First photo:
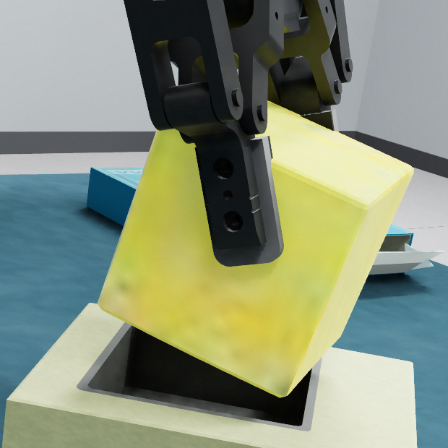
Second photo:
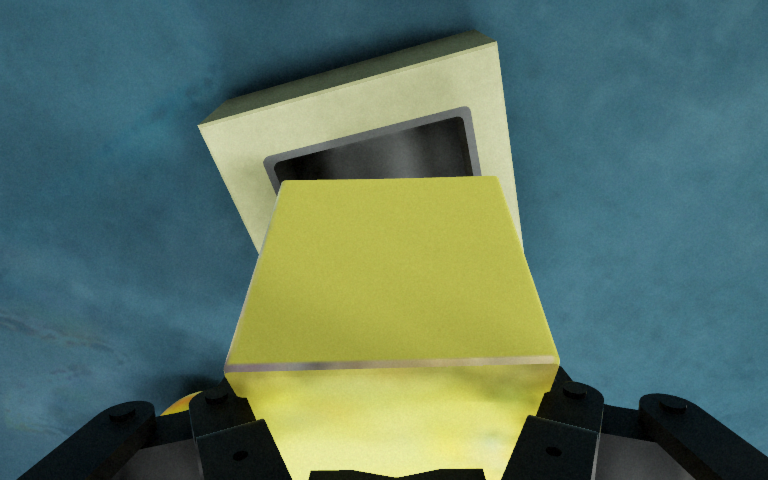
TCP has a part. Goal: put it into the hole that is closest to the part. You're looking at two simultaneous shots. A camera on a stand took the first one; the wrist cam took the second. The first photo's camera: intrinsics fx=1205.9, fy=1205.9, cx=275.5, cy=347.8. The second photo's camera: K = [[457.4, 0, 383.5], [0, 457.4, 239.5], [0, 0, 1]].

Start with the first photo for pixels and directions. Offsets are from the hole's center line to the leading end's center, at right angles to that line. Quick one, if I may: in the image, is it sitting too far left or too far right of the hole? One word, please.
right

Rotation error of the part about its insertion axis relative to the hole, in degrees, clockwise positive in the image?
+13

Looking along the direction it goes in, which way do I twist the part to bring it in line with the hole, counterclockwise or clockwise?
Twist it 13° counterclockwise.

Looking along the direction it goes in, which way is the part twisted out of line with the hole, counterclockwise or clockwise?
It's twisted 13° clockwise out of line.

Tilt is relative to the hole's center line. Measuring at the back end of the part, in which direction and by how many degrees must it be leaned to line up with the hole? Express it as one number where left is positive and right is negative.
+11°

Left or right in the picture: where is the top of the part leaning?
Right

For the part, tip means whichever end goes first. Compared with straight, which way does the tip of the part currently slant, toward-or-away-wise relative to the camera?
Away from the camera

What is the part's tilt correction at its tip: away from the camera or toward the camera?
The tip needs 5° toward the camera.

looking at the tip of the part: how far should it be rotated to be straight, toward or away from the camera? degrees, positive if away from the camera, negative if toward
-5°

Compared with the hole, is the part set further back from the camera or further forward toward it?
Further forward
